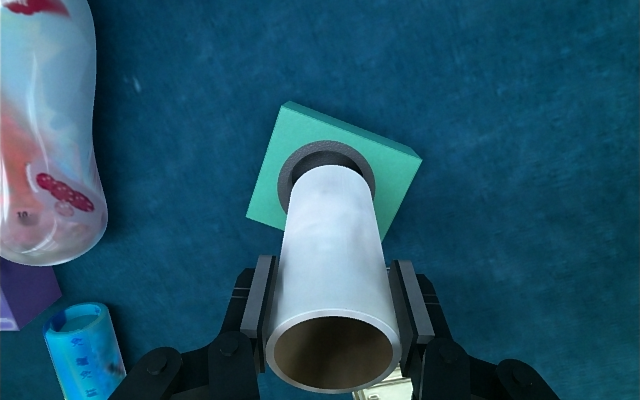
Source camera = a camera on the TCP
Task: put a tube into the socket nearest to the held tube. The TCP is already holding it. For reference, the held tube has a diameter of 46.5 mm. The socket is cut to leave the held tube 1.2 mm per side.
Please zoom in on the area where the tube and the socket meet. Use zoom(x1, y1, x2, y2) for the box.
zoom(180, 110, 470, 400)
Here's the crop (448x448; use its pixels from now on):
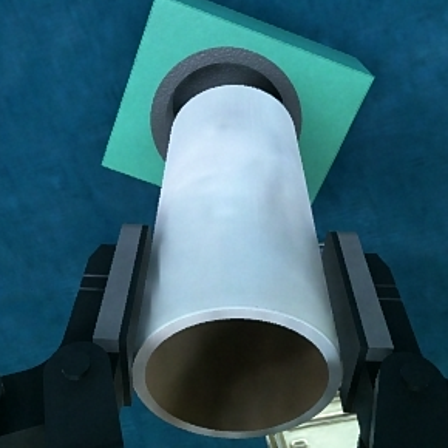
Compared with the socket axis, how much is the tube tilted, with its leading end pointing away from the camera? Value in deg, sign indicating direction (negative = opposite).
-11.9
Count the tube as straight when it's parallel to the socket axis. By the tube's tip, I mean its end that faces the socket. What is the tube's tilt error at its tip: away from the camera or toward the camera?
The tip is off by 11.9° toward the camera.
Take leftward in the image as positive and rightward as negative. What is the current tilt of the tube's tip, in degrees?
2.2°
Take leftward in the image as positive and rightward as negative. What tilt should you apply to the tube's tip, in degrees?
-2.2°
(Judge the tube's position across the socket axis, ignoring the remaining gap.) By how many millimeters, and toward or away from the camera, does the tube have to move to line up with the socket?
1 mm toward the camera.
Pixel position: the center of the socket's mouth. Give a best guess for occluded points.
(225, 123)
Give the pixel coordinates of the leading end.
(232, 141)
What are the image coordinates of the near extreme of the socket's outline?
(229, 62)
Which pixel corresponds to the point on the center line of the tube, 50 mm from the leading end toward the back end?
(234, 234)
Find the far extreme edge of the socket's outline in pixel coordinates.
(221, 179)
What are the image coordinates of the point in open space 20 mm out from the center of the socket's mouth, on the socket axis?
(223, 140)
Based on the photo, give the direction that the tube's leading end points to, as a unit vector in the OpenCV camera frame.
[0.02, -0.53, 0.85]
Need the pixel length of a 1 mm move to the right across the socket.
2.5
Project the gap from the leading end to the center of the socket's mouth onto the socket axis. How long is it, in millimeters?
17 mm
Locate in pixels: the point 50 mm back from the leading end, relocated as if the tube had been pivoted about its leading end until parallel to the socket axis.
(229, 203)
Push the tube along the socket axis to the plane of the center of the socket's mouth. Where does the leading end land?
(233, 126)
